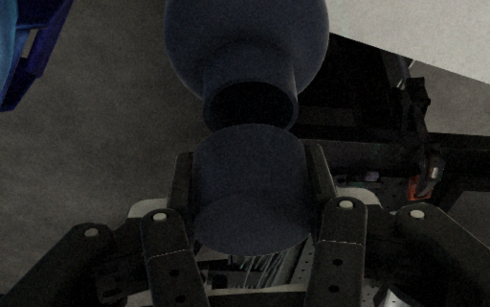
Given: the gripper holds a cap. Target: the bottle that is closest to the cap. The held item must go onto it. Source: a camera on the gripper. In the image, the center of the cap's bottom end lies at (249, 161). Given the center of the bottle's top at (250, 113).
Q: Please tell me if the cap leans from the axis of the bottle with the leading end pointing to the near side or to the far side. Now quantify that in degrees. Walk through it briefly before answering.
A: Leading end at (249, 161)
20 mm back along its center line: (252, 206)
If it were straight, that would be at (251, 206)
The difference has a component of 0.4 px to the far side
At about 1.65 px/mm, that's 0.4 / 1.65 = 0.2 mm
Its rear end leans asin(0.2 / 20) = 1° that way, so its leading end points to the near side
=> 1° to the near side
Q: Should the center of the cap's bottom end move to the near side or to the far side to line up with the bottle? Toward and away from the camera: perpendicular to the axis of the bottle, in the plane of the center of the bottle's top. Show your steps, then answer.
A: Leading end at (249, 161), bottle at (250, 113)
Gap along the axis ≈ 17.8 mm
Pushed straight on, it lands at (247, 125)
Its miss has a component of 12.1 px to the far side
Scale that way ≈ 1.8 px/mm
Offset = 12.1 / 1.8 = 6.7 mm
=> near side
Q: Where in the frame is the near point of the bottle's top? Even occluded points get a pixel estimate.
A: (249, 76)
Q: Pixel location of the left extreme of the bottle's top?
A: (202, 115)
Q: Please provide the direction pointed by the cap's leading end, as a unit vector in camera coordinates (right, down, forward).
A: [-0.05, -0.77, 0.63]
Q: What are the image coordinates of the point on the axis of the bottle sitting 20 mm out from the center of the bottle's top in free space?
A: (252, 153)
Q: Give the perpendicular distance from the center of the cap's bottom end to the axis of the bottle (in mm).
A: 6.9
